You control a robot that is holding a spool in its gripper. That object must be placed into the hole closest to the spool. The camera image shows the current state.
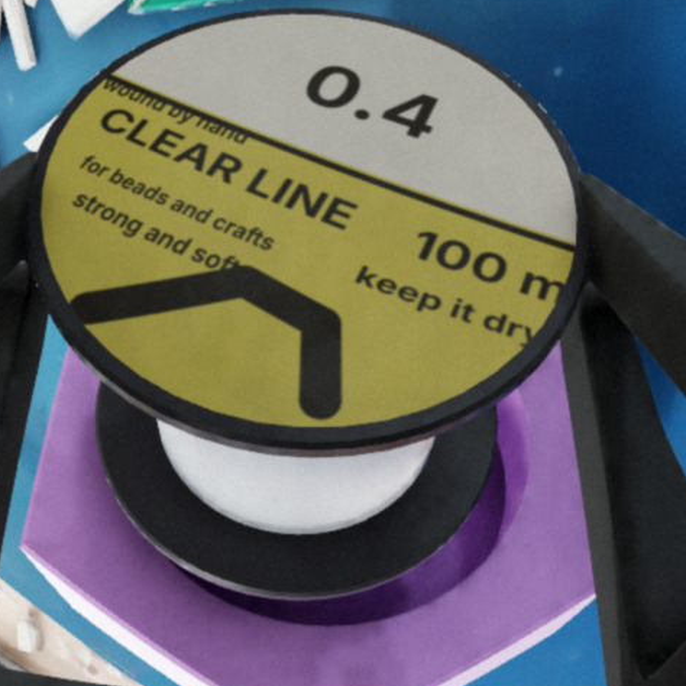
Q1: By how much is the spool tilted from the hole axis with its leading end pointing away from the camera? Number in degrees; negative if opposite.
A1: -1
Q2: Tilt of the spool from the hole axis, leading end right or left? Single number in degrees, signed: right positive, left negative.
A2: -1
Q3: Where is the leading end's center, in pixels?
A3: [296, 414]
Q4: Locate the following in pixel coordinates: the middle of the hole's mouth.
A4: [326, 432]
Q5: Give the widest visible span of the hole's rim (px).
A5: 409 px
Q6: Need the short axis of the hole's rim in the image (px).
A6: 353 px
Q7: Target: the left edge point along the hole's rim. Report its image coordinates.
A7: [122, 415]
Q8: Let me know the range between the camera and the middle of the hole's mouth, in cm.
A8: 17.0 cm
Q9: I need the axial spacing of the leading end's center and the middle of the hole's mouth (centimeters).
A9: 0.75 cm
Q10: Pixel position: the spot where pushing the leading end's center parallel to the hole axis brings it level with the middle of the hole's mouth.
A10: [296, 431]
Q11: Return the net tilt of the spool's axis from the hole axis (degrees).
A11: 1°
